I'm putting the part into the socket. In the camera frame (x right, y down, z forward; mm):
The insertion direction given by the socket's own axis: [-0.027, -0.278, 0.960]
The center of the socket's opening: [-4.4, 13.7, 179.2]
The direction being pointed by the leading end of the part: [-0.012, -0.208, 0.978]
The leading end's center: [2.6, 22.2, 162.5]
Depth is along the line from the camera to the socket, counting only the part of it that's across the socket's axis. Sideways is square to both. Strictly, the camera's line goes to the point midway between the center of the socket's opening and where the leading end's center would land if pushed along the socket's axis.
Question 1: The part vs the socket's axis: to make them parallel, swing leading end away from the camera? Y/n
no

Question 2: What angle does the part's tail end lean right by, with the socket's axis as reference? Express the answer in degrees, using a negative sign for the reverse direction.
-0.6

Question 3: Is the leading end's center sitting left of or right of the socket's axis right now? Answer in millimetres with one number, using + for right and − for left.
6.3

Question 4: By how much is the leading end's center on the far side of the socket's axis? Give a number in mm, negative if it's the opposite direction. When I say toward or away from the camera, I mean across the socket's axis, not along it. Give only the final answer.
3.9
